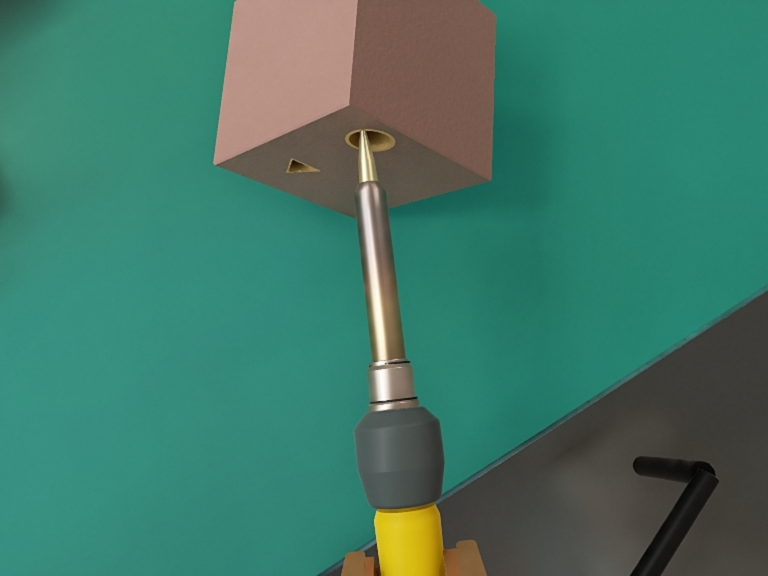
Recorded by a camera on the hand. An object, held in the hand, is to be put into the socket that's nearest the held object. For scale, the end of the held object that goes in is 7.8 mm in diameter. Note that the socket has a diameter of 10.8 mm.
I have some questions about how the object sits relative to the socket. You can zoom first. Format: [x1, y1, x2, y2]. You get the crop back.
[280, 80, 440, 240]
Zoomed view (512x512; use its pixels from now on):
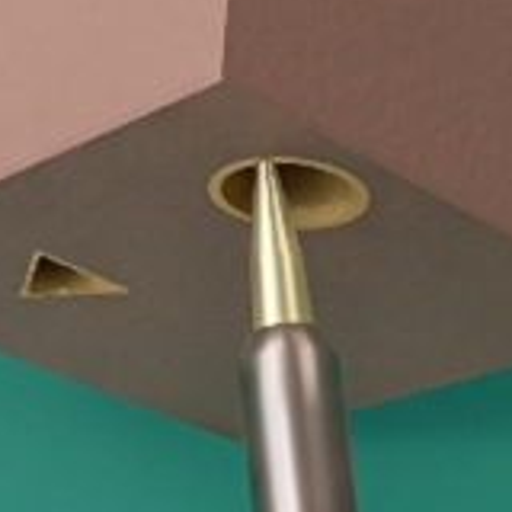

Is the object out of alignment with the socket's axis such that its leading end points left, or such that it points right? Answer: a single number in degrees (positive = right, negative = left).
-10

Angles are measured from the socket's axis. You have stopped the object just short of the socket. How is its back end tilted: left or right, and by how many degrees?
Right, 10°

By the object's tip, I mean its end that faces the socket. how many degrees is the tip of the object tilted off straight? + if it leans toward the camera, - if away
+3°

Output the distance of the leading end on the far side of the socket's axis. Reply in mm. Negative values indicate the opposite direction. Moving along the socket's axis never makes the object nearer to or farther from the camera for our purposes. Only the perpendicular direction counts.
-7.2

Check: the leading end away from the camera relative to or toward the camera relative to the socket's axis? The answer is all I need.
Toward

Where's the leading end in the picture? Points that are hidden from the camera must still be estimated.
(264, 158)

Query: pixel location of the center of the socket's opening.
(288, 194)

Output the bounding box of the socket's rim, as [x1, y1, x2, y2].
[219, 162, 357, 224]

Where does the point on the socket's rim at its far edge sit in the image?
(286, 223)

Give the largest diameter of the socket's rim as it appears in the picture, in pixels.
138 px

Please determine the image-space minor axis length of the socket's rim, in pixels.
60 px

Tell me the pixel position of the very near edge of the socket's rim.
(291, 163)

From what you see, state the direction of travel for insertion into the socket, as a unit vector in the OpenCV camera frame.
[0.06, -0.97, 0.22]

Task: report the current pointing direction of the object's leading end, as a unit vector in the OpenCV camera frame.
[-0.11, -0.98, 0.15]

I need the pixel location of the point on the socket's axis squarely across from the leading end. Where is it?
(288, 202)

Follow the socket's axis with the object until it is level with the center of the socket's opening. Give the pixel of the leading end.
(265, 150)
